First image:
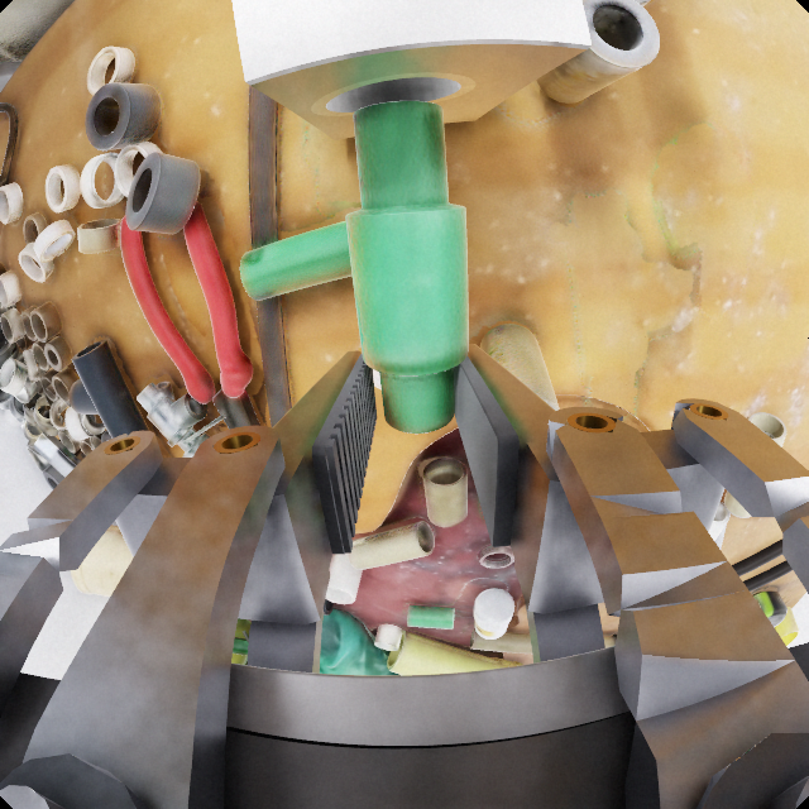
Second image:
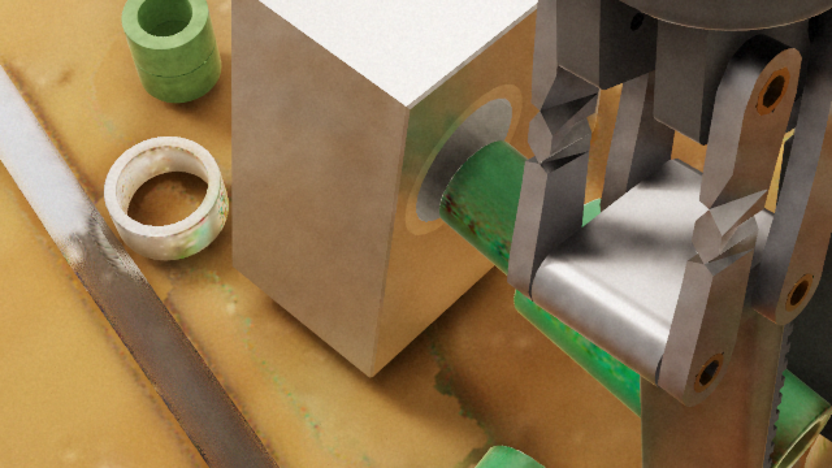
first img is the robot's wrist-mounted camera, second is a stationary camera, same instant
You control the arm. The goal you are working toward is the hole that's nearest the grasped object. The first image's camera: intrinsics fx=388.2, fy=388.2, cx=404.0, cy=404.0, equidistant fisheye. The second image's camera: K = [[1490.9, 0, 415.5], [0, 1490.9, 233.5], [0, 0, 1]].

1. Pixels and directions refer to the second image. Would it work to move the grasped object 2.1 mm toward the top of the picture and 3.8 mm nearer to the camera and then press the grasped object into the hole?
No. Swing the grasped object's back end 4 deg toward the top of the picture and 4 deg further from the camera, pivoting on its leading end. Then make that move, and push it straight in.

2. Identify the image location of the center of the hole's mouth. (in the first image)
(393, 96)

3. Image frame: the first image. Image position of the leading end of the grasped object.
(397, 109)

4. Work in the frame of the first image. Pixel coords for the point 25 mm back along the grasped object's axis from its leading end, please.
(405, 212)

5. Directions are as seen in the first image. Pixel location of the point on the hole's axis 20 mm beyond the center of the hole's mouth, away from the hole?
(408, 180)

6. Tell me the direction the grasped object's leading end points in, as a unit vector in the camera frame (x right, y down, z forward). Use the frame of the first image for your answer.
[-0.07, -0.85, -0.52]

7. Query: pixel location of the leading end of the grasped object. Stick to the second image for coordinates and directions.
(474, 180)

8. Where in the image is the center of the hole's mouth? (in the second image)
(464, 160)

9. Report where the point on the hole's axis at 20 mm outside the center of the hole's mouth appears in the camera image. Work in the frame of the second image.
(544, 218)

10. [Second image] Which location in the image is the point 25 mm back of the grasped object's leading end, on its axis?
(566, 258)

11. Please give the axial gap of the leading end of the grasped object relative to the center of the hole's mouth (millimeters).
2.6

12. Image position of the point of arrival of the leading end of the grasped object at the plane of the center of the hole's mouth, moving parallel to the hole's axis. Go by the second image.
(464, 173)

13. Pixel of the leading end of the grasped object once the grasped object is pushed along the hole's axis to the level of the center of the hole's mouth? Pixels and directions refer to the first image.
(395, 99)

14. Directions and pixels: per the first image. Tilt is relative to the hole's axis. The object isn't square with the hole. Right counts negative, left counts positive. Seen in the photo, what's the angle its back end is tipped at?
5°

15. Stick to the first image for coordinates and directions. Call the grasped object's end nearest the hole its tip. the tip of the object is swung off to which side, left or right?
right

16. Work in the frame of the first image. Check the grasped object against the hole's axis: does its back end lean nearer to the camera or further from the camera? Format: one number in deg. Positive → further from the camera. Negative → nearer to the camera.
-1
